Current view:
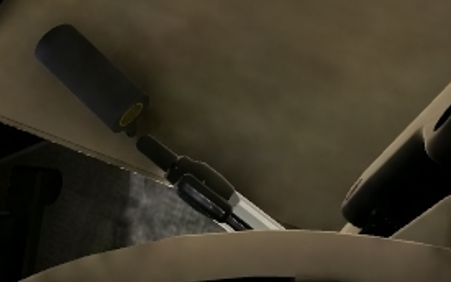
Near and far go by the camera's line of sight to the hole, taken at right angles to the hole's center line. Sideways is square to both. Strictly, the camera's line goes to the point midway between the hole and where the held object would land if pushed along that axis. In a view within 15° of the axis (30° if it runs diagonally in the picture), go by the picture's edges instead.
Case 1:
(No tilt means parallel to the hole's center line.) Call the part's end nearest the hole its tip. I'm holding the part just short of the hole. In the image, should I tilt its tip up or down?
Up
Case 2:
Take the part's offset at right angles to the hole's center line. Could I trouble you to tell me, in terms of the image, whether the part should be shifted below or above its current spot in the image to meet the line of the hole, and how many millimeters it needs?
Above, 3.8 mm
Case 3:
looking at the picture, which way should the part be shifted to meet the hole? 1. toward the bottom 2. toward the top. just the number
2
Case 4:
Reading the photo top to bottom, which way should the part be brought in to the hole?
Toward the top
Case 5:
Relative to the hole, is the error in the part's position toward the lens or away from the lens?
Away from the lens
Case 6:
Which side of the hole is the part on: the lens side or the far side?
the far side
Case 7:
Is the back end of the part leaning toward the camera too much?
No
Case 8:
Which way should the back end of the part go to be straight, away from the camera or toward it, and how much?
Toward the camera, 6.0 degrees.
